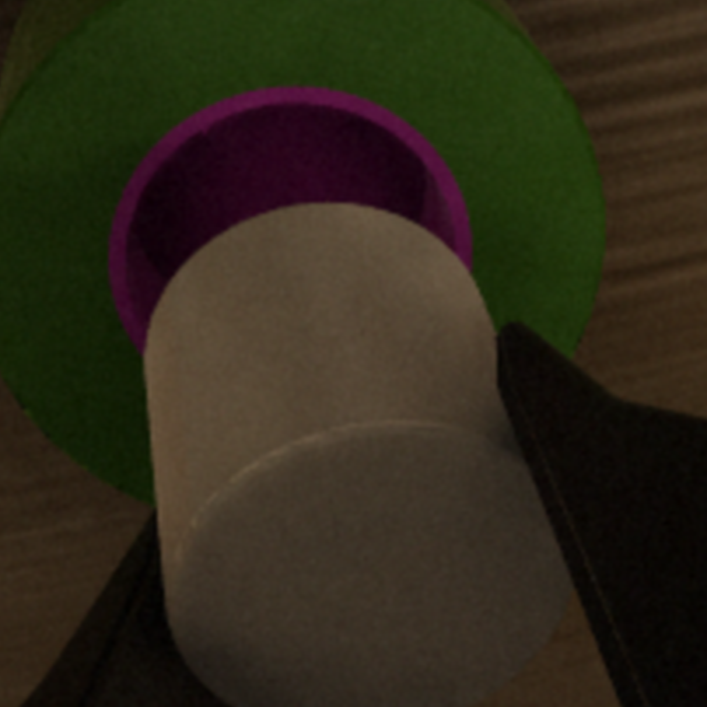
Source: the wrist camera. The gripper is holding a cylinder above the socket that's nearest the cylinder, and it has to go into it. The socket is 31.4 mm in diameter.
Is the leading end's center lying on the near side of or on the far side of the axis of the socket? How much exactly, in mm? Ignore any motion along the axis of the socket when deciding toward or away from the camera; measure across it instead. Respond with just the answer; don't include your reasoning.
far side, 0.6 mm

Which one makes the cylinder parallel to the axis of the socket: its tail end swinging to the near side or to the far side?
near side

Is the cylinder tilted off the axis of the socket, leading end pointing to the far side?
no

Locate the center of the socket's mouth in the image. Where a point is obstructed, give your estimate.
[291, 262]

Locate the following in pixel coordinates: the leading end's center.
[317, 353]

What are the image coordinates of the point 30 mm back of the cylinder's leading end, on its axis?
[373, 592]

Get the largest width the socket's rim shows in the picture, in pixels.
331 px

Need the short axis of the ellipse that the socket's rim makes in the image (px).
304 px

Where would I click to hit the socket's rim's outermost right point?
[457, 228]

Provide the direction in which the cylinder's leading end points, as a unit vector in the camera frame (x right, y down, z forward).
[-0.08, -0.40, 0.91]

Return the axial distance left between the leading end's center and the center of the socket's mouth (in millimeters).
17.4 mm

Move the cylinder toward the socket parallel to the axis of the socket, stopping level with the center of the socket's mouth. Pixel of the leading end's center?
[299, 266]
